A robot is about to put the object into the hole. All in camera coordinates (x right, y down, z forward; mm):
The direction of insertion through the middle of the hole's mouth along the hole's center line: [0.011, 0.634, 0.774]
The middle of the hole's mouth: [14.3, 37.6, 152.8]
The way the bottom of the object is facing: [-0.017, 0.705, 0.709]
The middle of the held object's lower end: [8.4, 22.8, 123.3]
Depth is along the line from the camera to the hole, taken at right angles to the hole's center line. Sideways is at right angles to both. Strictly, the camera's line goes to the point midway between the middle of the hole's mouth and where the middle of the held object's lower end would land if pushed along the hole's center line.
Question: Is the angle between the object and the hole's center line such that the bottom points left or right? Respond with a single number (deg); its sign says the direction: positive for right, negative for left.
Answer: -1

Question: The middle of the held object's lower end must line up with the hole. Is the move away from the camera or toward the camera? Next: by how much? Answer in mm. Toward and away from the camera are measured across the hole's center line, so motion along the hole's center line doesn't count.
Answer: Away, 8.0 mm

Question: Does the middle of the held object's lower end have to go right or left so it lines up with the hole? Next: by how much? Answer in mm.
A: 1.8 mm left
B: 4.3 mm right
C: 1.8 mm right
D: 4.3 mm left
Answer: B

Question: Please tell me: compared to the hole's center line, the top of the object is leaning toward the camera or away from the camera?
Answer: Away
